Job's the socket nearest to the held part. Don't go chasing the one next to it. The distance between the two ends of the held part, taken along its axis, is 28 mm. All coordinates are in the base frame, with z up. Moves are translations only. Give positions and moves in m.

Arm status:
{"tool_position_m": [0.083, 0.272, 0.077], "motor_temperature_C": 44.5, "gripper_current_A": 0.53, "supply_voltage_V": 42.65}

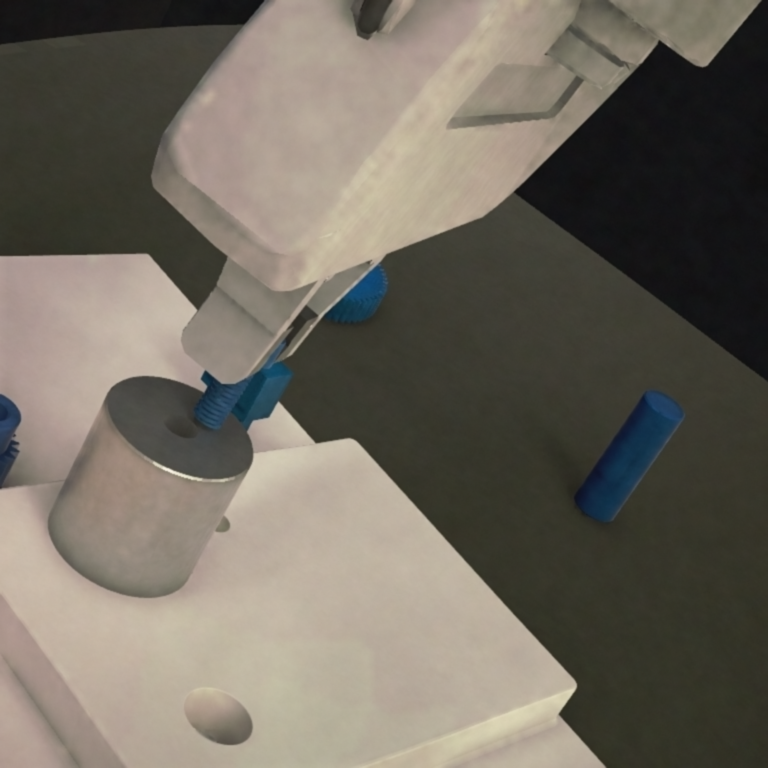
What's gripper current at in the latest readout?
0.53 A
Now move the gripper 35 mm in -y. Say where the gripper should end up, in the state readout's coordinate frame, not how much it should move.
[0.083, 0.237, 0.077]
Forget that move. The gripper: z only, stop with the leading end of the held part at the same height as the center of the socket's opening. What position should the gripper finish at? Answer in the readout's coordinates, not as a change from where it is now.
[0.083, 0.272, 0.076]
